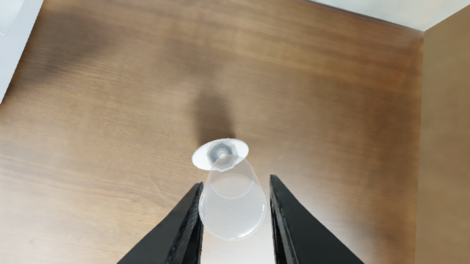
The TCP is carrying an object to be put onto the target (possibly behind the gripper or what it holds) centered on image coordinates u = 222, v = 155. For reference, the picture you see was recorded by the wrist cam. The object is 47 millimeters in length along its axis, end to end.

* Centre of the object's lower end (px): [231, 176]
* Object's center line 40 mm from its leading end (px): [232, 201]
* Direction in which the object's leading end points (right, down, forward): [-0.03, -0.03, 1.00]
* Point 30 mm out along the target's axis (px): [224, 156]
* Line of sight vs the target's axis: 3°
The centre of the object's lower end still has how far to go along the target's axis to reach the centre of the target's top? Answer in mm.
Unclear from nearly end-on: about 6 to 21 mm. A side view would settle it.
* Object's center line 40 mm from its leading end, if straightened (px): [239, 189]
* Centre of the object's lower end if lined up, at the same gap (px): [223, 155]
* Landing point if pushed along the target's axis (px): [229, 173]
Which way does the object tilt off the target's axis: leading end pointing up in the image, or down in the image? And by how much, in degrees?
Up, 8°
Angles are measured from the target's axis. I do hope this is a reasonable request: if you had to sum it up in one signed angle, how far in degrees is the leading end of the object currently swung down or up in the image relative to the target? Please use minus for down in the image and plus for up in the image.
+8°
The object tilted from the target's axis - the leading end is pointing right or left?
Right
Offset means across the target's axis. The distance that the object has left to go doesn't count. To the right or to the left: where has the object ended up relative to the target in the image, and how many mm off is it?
To the right, 5.9 mm
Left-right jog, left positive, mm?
5.9 mm
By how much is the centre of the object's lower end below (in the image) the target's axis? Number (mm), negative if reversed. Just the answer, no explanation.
14.6
